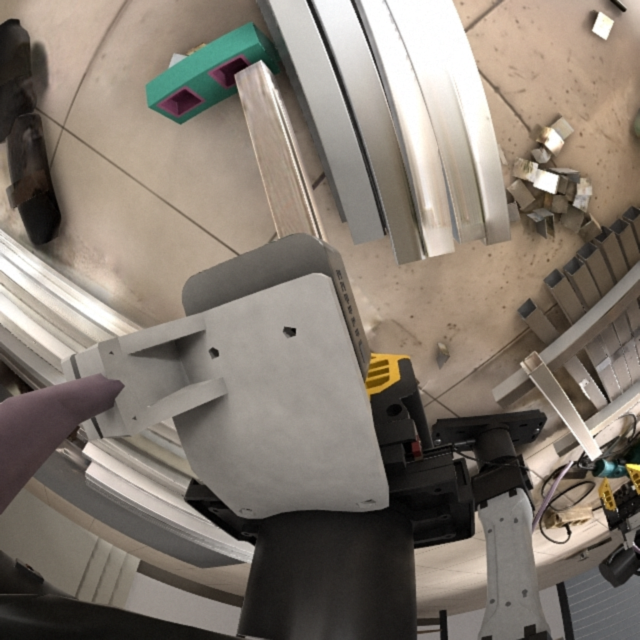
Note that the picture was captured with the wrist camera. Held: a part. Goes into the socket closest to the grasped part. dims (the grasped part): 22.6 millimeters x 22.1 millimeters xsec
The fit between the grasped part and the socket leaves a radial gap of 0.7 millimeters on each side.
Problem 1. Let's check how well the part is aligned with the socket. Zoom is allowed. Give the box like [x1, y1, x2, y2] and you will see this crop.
[170, 10, 310, 150]
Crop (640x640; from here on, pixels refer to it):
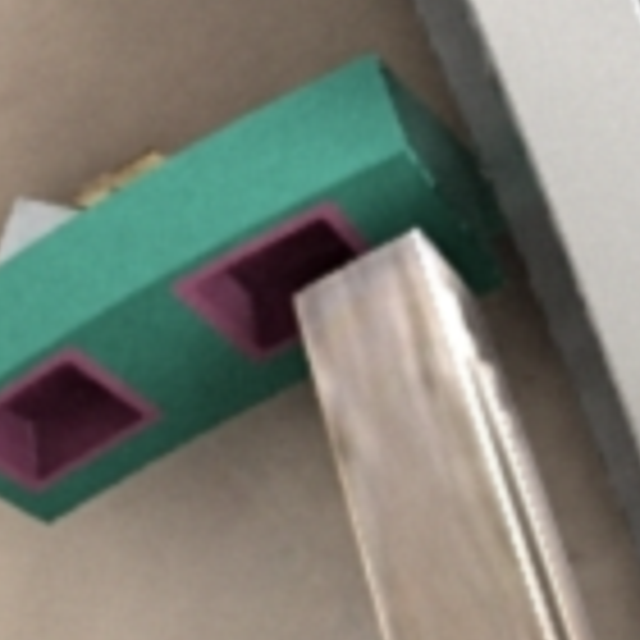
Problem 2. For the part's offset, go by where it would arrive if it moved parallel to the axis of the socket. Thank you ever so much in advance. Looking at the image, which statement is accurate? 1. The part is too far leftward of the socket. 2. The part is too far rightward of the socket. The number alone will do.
2
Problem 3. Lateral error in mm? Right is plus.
13.8 mm
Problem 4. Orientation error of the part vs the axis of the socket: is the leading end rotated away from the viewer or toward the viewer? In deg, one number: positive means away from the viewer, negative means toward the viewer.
5.1
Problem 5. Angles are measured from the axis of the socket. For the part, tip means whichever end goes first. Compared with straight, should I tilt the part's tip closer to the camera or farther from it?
Closer to the camera.
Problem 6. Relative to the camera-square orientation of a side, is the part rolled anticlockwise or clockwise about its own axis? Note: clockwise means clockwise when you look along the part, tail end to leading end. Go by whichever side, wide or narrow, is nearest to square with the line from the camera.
Anticlockwise
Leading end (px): [387, 299]
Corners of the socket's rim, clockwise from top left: [190, 286], [323, 215], [387, 289], [262, 351]
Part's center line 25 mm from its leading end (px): [420, 405]
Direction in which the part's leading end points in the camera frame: [-0.28, -0.96, 0.01]
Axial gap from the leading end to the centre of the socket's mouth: 9.4 mm
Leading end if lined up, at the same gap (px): [302, 326]
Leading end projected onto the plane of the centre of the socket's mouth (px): [375, 260]
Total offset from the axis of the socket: 13.8 mm
